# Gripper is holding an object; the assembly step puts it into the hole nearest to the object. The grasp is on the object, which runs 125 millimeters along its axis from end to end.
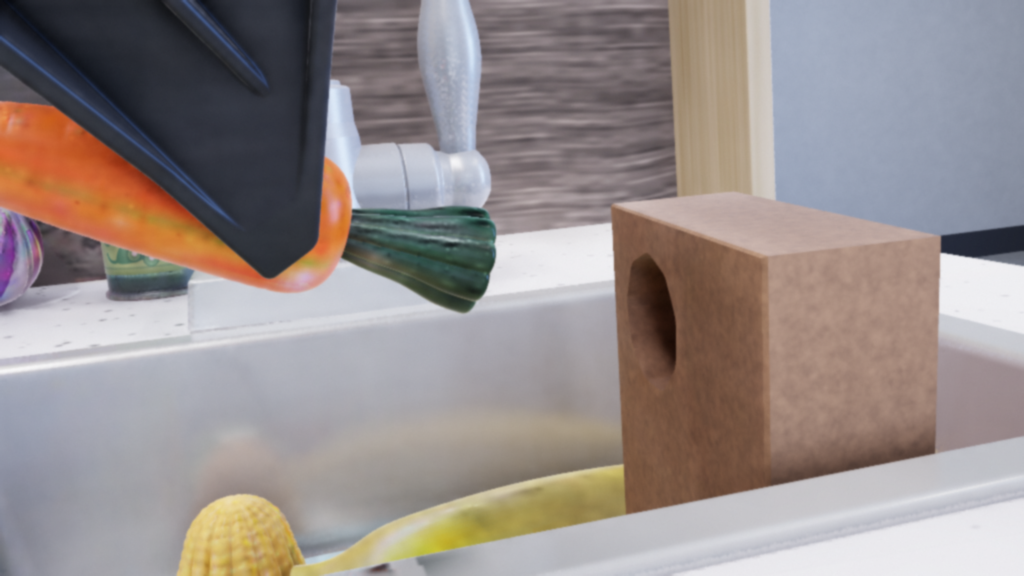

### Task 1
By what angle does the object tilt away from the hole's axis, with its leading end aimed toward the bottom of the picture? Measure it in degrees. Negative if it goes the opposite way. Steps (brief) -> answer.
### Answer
Leading end at [477, 262]
50 mm back along its center line: [245, 208]
If it were straight, that would be at [240, 289]
The difference has a component of 75.7 px toward the top of the picture
At about 4.94 px/mm, that's 75.7 / 4.94 = 15.3 mm
Its rear end leans asin(15.3 / 50) = 18° that way, so its leading end points toward the bottom of the picture
=> 18

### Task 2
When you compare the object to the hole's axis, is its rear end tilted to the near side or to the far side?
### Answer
near side

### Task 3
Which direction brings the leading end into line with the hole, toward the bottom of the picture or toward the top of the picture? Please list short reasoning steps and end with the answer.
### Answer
Leading end at [477, 262], hole at [650, 321]
Gap along the axis ≈ 33.8 mm
Pushed straight in, it lands at [625, 246]
Its miss has a component of 77.2 px toward the top of the picture
Scale that way ≈ 4.57 px/mm
Offset = 77.2 / 4.57 = 16.9 mm
=> down

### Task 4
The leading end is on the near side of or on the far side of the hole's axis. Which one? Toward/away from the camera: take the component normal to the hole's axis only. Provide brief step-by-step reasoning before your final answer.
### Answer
Leading end at [477, 262], hole at [650, 321]
Gap along the axis ≈ 33.8 mm
Pushed straight in, it lands at [625, 246]
Its miss has a component of 15.7 px to the far side
Scale that way ≈ 1.5 px/mm
Offset = 15.7 / 1.5 = 10.5 mm
=> far side
